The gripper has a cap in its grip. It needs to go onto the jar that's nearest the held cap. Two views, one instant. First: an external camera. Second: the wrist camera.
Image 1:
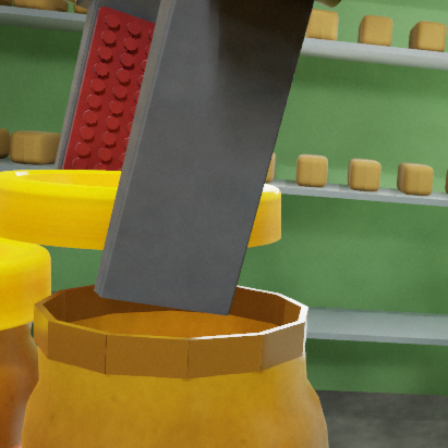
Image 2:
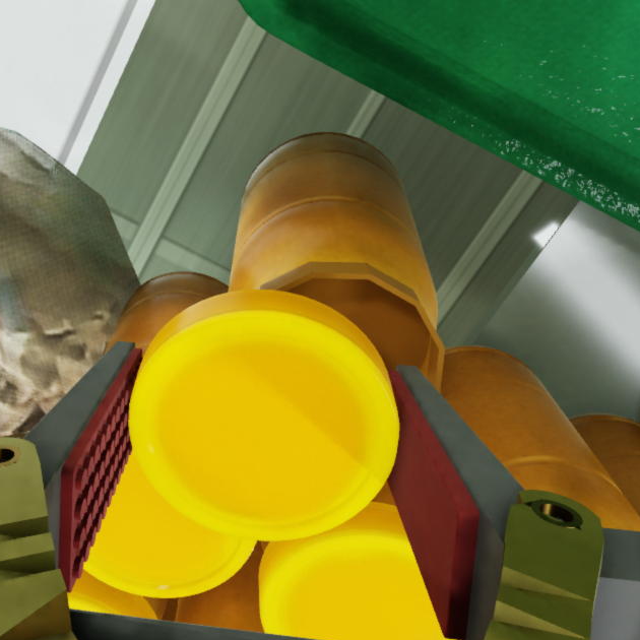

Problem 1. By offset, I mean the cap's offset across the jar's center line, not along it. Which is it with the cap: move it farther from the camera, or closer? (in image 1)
Move it closer to the camera, 16.4 mm.
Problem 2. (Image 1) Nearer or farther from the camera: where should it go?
nearer
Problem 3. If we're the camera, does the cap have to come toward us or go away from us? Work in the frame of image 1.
toward us
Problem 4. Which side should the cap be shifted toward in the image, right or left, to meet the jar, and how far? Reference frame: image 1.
Right, 8.0 mm
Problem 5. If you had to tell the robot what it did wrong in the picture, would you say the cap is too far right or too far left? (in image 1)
I'd say it's too far left.
